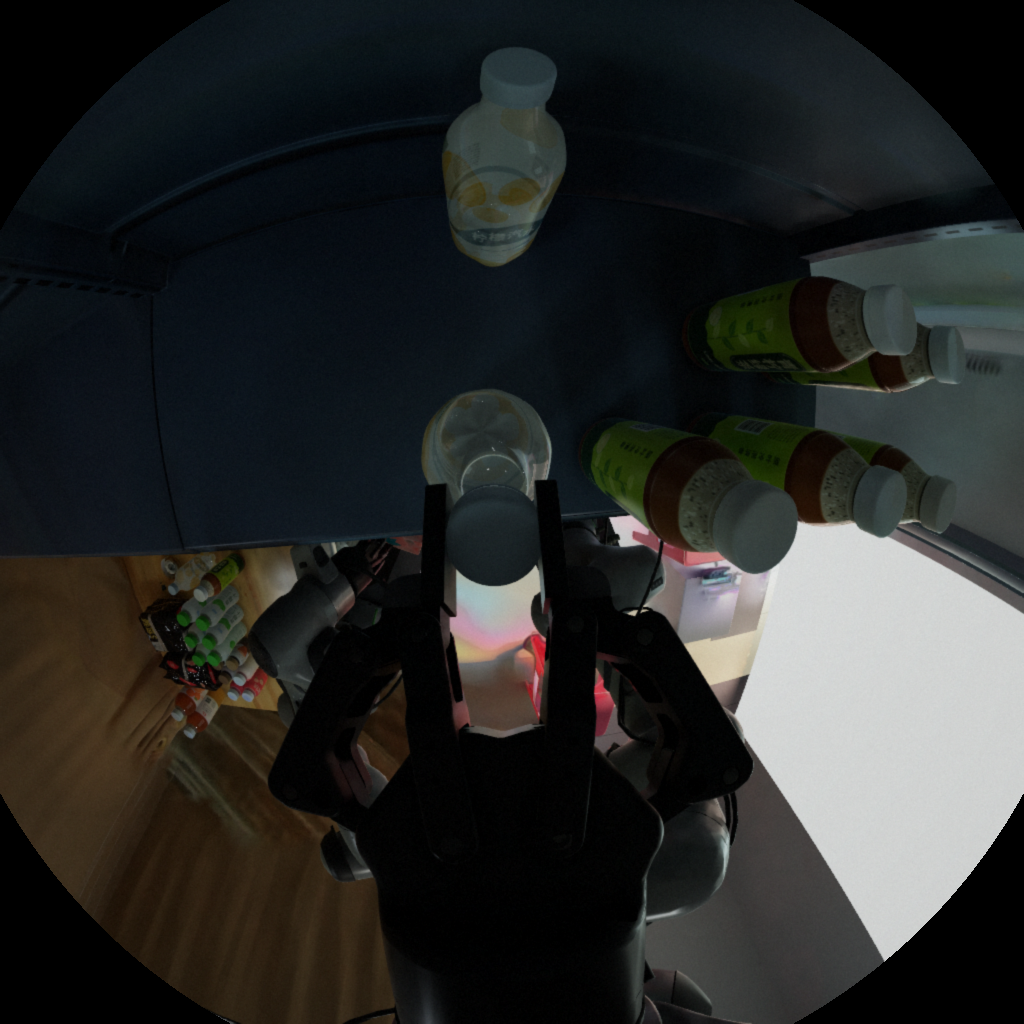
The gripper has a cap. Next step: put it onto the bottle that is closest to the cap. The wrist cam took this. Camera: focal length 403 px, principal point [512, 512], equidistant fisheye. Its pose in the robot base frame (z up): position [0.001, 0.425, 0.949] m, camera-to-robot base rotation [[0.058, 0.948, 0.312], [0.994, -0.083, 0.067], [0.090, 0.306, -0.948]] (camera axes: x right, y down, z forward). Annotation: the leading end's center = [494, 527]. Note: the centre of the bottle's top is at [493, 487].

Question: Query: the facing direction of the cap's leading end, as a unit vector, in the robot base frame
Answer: [0.01, 0.06, -1.00]

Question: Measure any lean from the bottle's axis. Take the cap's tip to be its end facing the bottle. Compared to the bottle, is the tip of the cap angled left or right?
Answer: Right.

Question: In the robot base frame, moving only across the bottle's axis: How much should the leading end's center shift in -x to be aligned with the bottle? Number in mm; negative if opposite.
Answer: 11.0

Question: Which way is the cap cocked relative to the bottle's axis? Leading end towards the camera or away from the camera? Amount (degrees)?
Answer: 1 degree away

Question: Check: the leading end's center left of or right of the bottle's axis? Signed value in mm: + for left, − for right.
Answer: 1.7

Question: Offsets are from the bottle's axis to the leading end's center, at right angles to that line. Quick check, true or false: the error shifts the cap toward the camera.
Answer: False

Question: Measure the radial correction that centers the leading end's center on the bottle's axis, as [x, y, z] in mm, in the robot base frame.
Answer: [-11.0, 0.9, 0.0]

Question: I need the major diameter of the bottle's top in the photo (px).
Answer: 72

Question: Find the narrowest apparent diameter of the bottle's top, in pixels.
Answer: 69

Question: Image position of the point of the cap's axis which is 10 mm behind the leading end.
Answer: [494, 538]

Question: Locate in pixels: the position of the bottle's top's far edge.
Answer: [498, 520]

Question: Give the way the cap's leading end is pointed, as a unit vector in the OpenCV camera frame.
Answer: [-0.03, -0.30, 0.95]

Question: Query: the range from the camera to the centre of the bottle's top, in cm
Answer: 13.8 cm

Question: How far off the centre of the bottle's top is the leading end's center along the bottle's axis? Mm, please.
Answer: Can't tell exactly from nearly end-on: roughly 0 to 13 mm. A side view would settle it.

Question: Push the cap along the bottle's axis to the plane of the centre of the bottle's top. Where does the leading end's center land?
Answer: [493, 517]
